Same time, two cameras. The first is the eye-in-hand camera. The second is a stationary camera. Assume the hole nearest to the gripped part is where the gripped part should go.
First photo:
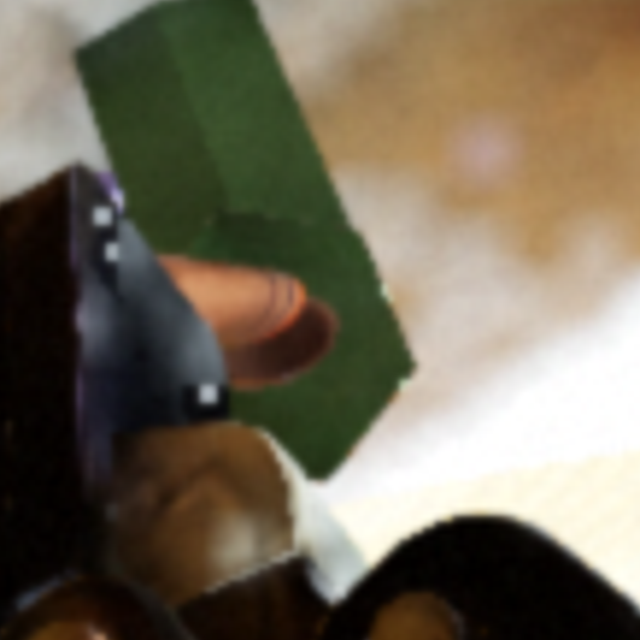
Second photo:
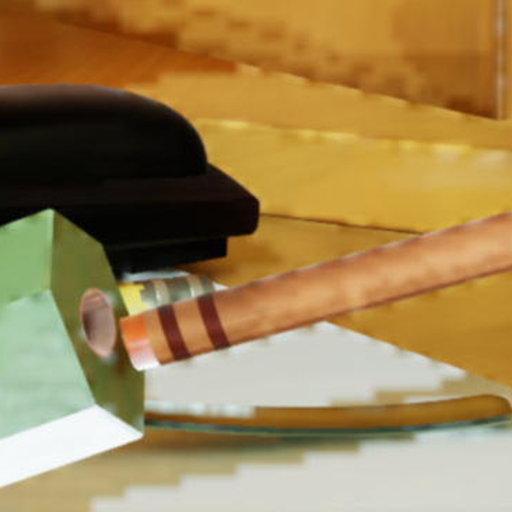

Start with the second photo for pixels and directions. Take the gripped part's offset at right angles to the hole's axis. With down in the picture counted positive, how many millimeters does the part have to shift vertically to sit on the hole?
-3.7 mm

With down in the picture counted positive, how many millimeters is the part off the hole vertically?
3.7 mm

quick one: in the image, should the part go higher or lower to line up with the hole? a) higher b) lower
a

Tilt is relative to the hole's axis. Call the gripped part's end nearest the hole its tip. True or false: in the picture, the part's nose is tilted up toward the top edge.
True

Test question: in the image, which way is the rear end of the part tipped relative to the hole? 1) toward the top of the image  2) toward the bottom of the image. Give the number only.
2

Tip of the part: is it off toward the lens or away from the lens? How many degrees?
Toward the lens, 15.1°

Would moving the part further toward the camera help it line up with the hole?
Yes

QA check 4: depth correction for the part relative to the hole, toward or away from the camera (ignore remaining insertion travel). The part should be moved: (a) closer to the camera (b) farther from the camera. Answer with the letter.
a
